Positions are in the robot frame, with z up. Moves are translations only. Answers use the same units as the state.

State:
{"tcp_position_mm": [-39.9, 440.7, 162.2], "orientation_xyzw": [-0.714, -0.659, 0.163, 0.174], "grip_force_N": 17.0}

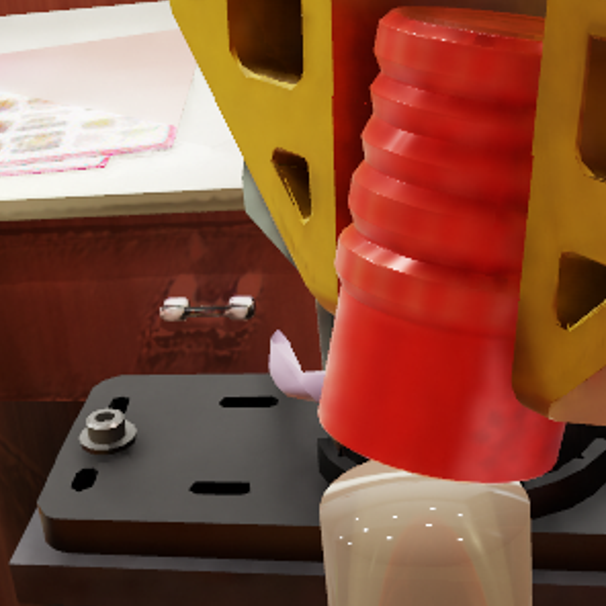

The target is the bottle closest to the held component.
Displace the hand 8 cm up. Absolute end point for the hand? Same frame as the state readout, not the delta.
[-39.9, 440.7, 242.2]
